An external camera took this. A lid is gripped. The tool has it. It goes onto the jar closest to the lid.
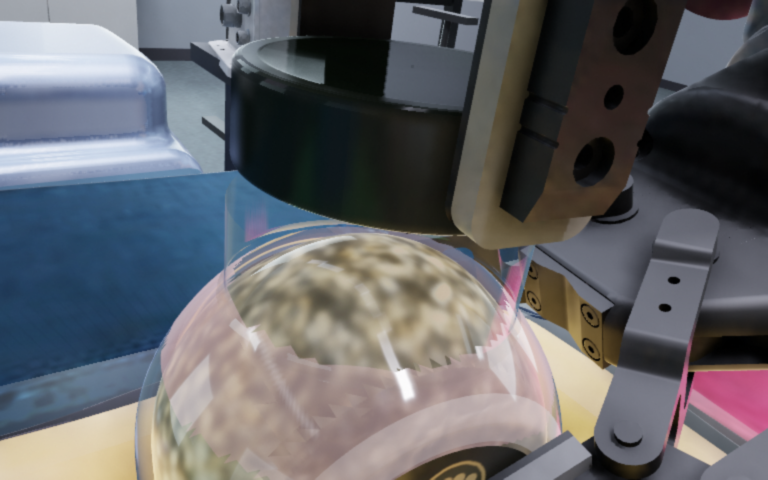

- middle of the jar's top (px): (378, 249)
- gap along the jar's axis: 18.2 mm
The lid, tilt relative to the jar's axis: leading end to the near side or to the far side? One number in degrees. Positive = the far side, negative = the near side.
0
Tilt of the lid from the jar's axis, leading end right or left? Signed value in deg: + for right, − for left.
1
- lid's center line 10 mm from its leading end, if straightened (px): (410, 111)
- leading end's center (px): (402, 162)
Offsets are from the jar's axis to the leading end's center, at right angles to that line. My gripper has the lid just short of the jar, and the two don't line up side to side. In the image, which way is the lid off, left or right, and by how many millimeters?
Right, 2.2 mm
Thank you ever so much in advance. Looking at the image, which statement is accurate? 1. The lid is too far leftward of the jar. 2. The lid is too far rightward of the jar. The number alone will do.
2
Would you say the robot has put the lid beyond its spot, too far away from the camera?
Yes
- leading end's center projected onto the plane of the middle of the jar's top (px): (390, 245)
